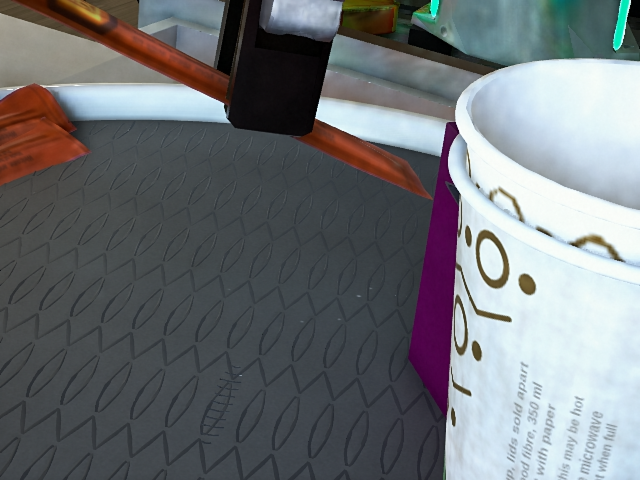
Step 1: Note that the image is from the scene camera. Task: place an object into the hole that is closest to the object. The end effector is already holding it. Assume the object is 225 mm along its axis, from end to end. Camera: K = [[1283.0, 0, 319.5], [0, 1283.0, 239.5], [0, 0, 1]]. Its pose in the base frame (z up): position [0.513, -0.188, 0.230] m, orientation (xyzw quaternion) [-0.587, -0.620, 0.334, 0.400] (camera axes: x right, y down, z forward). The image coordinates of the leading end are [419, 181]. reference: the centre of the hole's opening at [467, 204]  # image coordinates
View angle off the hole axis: 66 degrees
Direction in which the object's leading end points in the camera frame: [0.84, 0.38, 0.38]
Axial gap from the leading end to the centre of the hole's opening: 15.9 mm
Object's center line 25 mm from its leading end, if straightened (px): [330, 184]
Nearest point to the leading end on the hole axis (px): [413, 206]
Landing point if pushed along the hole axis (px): [474, 179]

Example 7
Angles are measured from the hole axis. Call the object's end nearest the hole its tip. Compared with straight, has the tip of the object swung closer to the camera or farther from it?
farther

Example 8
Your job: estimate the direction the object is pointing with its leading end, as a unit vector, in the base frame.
[-0.16, 0.89, -0.42]

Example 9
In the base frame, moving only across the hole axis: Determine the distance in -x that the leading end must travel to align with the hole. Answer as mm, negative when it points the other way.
1.5

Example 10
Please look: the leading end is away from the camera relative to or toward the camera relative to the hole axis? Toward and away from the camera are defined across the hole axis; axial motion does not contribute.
Toward

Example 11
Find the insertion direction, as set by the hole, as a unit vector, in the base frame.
[-0.28, 0.96, 0.00]

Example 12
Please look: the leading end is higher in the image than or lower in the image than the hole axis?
Higher

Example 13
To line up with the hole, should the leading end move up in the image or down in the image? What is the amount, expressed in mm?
6.8 mm down

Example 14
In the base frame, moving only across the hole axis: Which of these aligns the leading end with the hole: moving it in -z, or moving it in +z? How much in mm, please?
8.4 mm -z

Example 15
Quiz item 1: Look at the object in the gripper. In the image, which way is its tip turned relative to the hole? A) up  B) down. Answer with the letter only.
B
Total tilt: 26 degrees
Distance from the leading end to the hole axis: 8.5 mm
